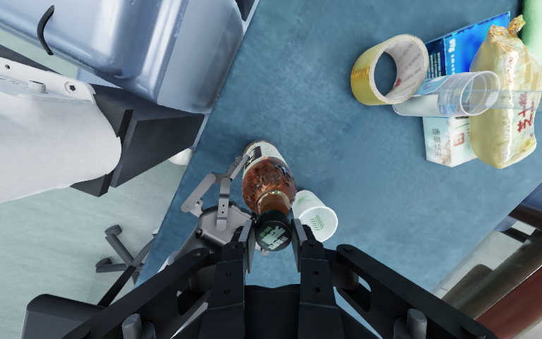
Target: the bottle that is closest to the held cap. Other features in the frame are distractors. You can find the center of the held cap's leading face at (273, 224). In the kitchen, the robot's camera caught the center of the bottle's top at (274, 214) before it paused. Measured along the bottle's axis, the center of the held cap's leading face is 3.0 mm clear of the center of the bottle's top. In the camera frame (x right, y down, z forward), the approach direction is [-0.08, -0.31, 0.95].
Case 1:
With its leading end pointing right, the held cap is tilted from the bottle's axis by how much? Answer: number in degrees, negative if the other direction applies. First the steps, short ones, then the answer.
Leading end at (273, 224)
10 mm back along its center line: (273, 232)
If it were straight, that would be at (274, 232)
The difference has a component of 1.0 px left
At about 1.21 px/mm, that's 1.0 / 1.21 = 0.8 mm
Its rear end leans asin(0.8 / 10) = 5° that way, so its leading end points right
Final answer: 5

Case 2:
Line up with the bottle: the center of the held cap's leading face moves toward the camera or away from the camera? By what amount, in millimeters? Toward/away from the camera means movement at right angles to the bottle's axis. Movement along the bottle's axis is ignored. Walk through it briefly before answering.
Leading end at (273, 224), bottle at (274, 214)
Gap along the axis ≈ 3.0 mm
Pushed straight on, it lands at (272, 222)
Its miss has a component of 8.0 px away from the camera
Scale that way ≈ 0.96 px/mm
Offset = 8.0 / 0.96 = 8.3 mm
Final answer: 8.3 mm toward
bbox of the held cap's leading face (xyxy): [255, 209, 290, 239]
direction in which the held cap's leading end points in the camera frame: [0.01, -0.29, 0.96]
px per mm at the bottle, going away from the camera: 1.0
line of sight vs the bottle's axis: 33°
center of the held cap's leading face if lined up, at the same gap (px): (275, 216)
